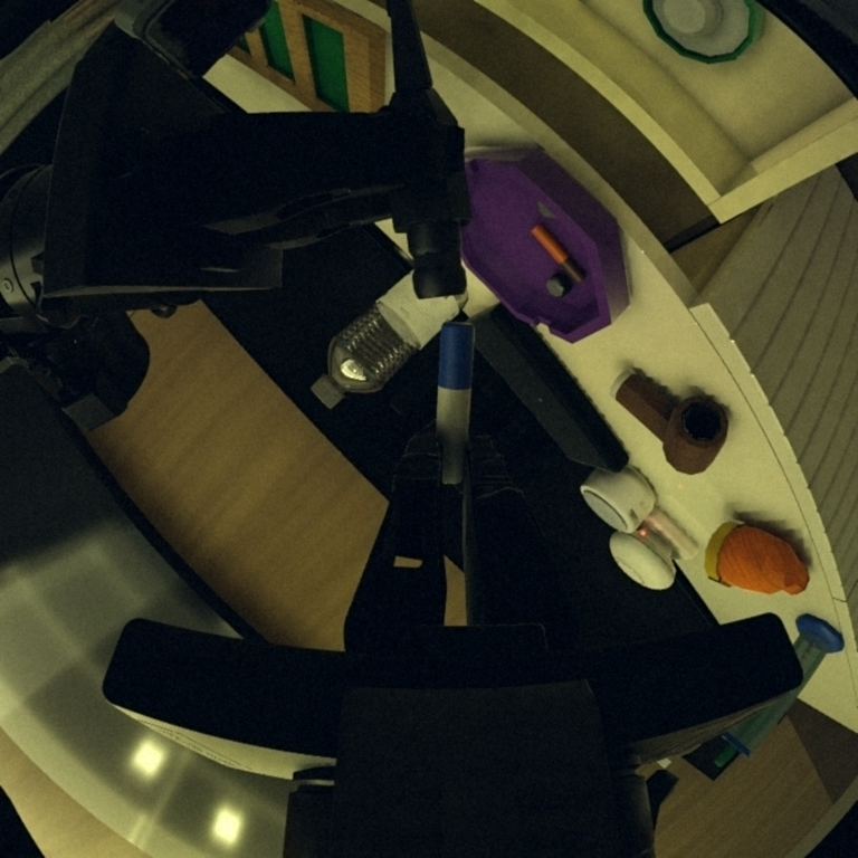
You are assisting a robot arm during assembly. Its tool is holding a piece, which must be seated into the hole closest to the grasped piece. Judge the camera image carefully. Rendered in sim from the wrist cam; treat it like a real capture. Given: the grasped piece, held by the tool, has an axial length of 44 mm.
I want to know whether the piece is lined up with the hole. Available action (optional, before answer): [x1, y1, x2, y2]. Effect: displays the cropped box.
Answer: [350, 230, 550, 430]
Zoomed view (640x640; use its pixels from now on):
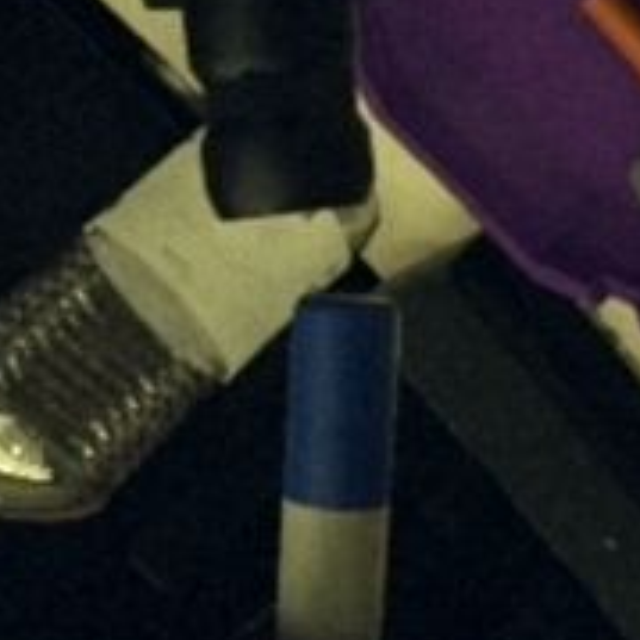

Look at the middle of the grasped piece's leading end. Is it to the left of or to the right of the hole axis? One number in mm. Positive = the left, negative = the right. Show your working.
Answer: Leading end at x=347, y=297, hole at x=294, y=212
Gap along the axis ≈ 7.5 mm
Pushed straight in, it lands at x=335, y=206
Its miss has a component of 42.0 px to the right
Scale that way ≈ 12.32 px/mm
Offset = 42.0 / 12.32 = 3.4 mm
Answer: -3.4

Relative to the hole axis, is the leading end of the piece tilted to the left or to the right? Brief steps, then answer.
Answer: Leading end at x=347, y=297
20 mm back along its center line: x=334, y=533
If it were straight, that would be at x=375, y=533
The difference has a component of 41.6 px to the left
At about 11.84 px/mm, that's 41.6 / 11.84 = 3.5 mm
Its back end leans asin(3.5 / 20) = 10° that way, so its leading end points to the right
Answer: right

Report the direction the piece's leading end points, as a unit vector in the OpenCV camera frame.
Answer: [0.04, -0.95, -0.32]
